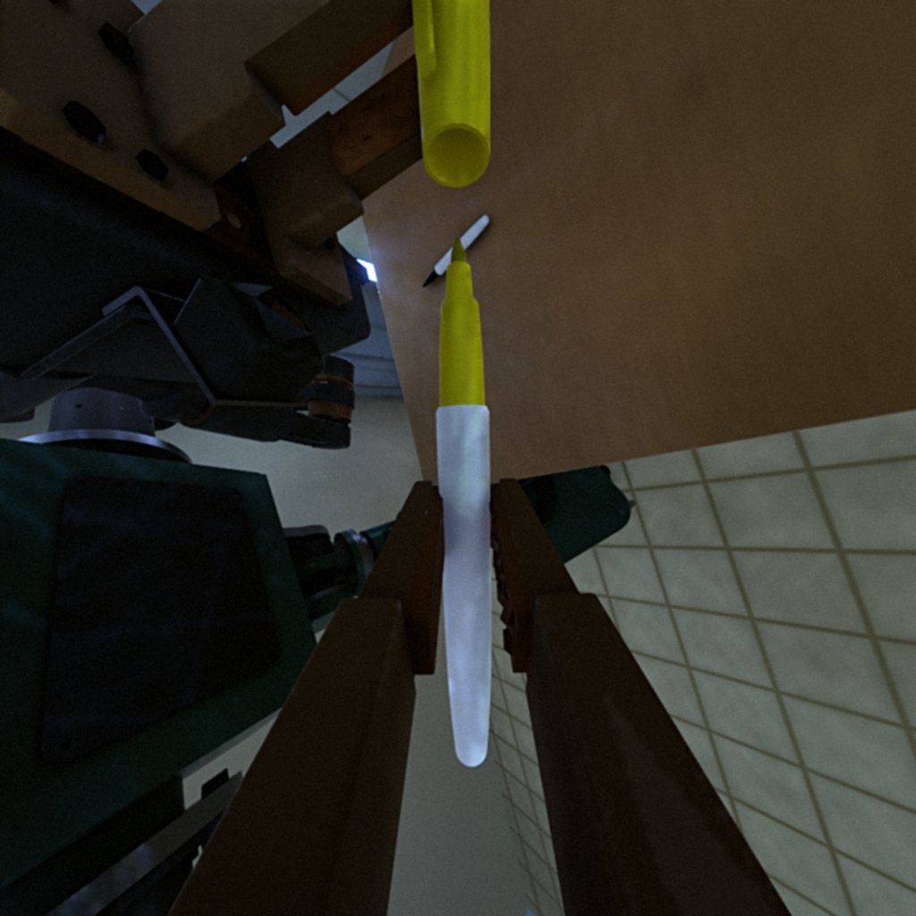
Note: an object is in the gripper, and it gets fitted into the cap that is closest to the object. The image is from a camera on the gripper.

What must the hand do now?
Swing the object's rear end 3° away from the viewer, pivoting on its leading end. Shift the object 3.2 mm toward the viewer. Then guide it straight in.
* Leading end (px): x=457, y=239
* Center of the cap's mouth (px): x=456, y=159
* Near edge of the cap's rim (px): x=455, y=127
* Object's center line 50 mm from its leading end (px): x=463, y=468
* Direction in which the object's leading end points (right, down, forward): [-0.03, -1.00, -0.09]
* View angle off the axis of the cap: 50°
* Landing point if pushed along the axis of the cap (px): x=455, y=173
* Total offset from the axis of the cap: 3.2 mm
